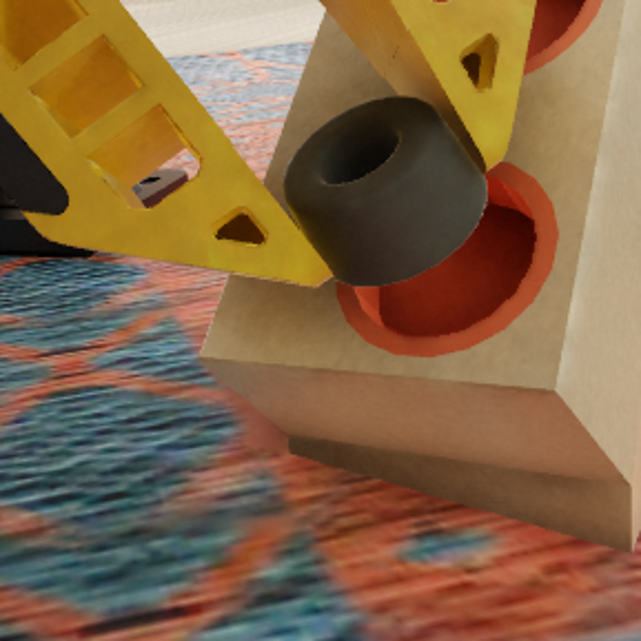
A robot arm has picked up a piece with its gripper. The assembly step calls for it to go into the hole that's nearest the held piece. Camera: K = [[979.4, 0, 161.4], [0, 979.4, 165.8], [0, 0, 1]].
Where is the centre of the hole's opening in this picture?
(439,251)

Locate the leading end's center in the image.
(401,222)

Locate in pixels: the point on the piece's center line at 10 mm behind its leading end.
(368,170)

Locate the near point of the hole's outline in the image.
(491,315)

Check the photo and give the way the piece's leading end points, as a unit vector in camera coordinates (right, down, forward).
[0.54, 0.72, 0.43]

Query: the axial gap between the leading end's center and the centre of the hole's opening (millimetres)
6.7 mm

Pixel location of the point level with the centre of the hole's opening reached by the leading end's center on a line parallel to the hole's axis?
(422,247)

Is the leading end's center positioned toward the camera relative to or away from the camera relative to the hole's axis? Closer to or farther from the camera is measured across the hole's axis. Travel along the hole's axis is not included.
Away

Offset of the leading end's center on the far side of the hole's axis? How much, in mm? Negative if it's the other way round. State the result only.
2.4

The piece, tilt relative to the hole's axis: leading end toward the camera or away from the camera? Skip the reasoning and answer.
Toward

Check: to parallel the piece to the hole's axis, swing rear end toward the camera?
Yes

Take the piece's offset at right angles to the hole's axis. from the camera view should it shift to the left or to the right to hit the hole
to the right

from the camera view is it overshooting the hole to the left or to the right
to the left

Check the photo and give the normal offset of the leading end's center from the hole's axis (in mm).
2.9 mm
